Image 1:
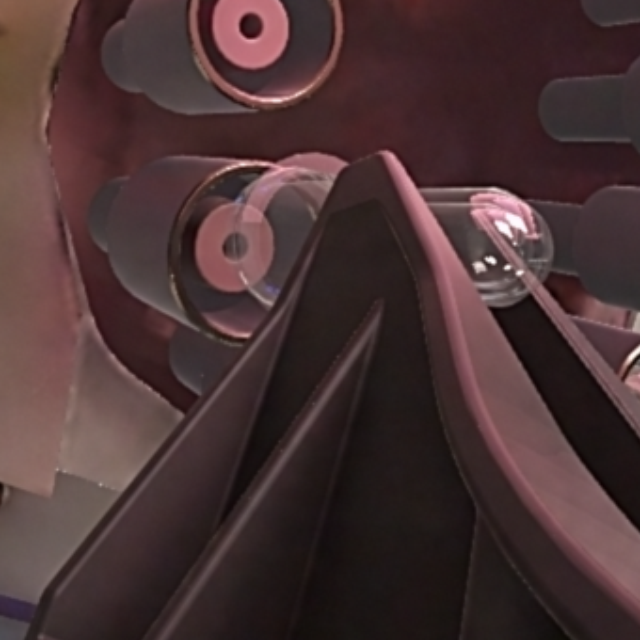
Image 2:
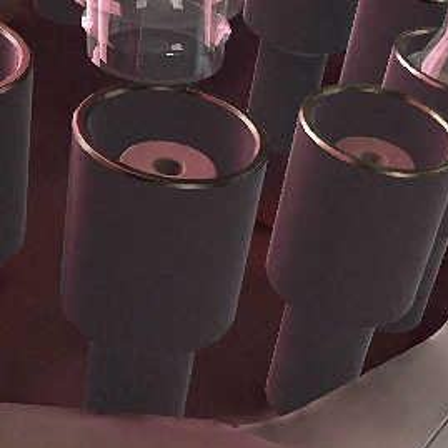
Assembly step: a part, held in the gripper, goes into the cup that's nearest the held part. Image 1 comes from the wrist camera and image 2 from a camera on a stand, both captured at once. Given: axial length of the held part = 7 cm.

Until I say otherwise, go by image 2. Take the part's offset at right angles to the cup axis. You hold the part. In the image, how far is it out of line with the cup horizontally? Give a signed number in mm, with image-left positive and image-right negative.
+5.3 mm
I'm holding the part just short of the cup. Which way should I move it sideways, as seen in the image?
Right.
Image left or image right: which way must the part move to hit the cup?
Image right
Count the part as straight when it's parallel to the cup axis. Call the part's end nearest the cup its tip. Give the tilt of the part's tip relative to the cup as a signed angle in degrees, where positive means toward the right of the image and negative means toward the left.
+5°
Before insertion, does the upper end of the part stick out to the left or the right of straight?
left
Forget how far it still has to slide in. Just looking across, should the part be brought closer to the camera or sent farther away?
farther away
